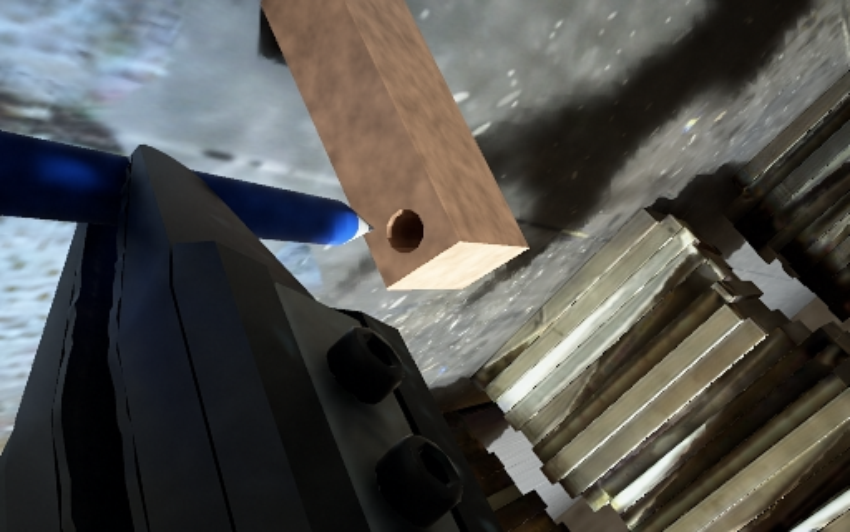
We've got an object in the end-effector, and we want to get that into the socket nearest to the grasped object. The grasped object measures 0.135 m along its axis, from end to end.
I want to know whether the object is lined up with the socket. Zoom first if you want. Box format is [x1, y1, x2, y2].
[250, 120, 490, 360]
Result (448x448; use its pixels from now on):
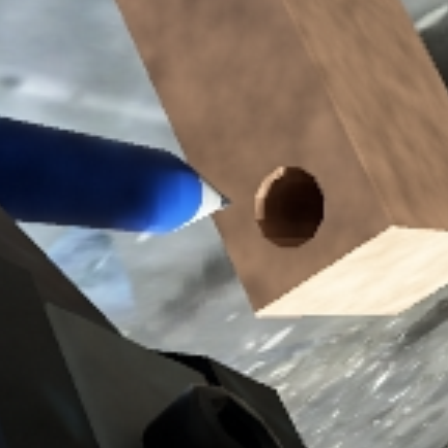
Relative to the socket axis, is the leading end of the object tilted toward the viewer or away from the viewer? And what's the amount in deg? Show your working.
If it were straight, the object would be seen about 35° from end-on
It's seen about 25° from end-on
Its back end leans 35 - 25 = 10° toward the viewer, so its leading end points away from the viewer
Answer: Away, 10°
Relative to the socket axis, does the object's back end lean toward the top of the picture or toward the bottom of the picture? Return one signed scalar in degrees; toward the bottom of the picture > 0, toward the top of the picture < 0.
-1
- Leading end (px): (228, 202)
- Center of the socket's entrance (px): (289, 207)
